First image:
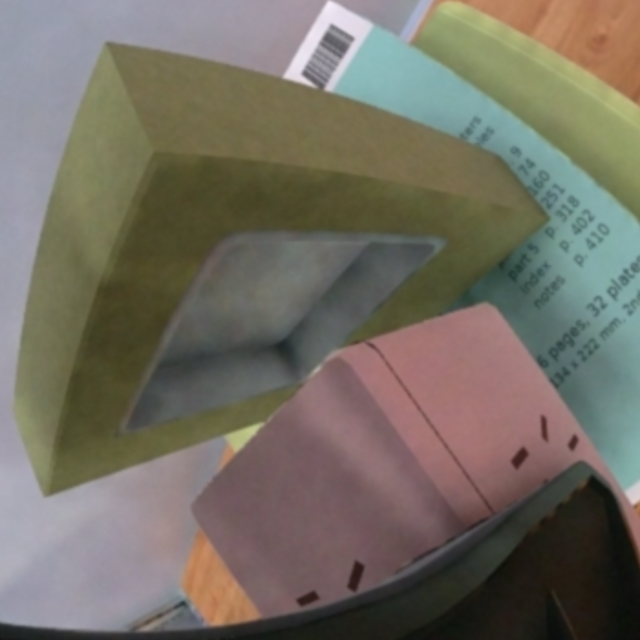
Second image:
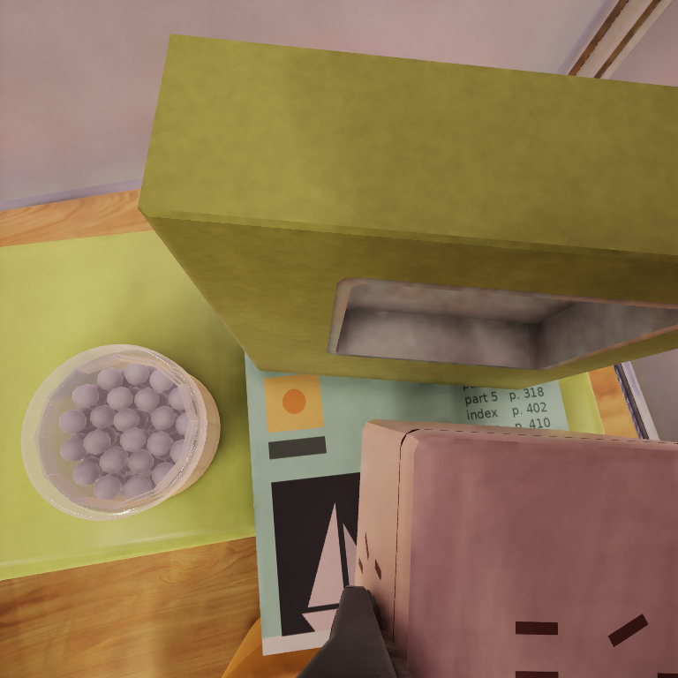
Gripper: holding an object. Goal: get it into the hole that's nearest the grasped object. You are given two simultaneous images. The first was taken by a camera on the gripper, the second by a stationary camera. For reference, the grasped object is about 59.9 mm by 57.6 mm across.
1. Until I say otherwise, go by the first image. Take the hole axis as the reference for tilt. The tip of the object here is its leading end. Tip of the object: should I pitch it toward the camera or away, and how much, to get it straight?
Away, 3°
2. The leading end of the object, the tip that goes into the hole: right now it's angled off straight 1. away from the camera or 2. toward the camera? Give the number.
2
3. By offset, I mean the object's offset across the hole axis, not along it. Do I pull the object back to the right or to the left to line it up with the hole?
left
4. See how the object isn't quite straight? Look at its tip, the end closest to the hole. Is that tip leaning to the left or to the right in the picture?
Left
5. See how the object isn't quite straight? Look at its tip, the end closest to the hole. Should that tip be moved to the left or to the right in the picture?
Right
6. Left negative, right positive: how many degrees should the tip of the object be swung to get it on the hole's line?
4°
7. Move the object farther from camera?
Yes
